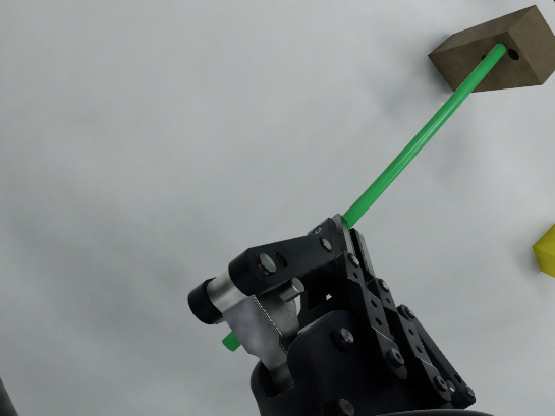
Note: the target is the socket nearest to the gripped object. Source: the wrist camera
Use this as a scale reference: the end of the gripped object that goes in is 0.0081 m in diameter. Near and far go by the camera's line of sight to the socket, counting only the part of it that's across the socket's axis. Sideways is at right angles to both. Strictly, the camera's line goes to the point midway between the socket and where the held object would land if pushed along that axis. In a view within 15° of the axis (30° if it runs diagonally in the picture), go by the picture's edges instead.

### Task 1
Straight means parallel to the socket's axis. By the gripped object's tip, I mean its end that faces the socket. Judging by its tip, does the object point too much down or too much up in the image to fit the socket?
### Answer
up
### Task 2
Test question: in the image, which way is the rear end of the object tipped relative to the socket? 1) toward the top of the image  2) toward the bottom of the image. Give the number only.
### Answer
2
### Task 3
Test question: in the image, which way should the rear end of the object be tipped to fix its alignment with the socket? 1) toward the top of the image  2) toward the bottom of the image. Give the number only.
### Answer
1
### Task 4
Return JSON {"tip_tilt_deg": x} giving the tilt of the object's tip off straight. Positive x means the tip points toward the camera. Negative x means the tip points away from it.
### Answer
{"tip_tilt_deg": -4}
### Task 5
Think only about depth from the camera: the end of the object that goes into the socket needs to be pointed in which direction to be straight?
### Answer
Toward the camera
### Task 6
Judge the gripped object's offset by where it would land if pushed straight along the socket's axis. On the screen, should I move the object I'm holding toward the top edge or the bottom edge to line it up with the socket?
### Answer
bottom
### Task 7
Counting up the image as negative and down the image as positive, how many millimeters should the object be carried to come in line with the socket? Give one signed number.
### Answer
+9.1 mm
